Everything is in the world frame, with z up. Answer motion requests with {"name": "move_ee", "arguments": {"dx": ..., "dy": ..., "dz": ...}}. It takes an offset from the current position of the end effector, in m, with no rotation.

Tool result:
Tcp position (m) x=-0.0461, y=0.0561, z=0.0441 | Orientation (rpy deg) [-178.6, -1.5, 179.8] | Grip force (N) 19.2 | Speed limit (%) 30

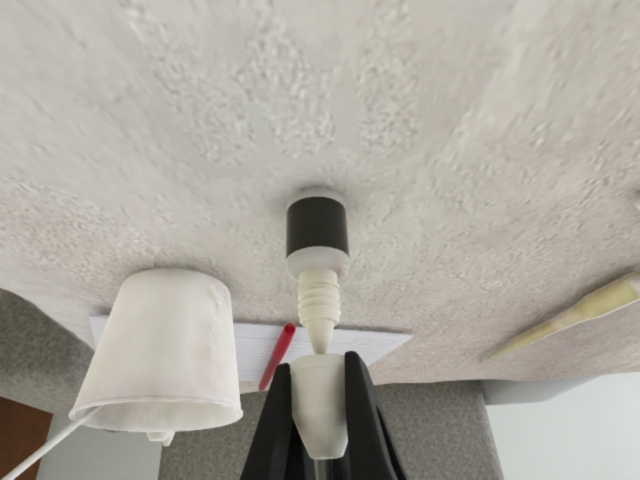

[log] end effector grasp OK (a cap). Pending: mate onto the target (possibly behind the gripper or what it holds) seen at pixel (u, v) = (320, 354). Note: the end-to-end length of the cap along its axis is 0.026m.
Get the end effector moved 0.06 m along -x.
{"name": "move_ee", "arguments": {"dx": -0.0600, "dy": 0.0000, "dz": 0.0000}}
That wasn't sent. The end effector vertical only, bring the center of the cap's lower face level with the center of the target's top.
{"name": "move_ee", "arguments": {"dx": 0.0000, "dy": 0.0000, "dz": -0.0022}}
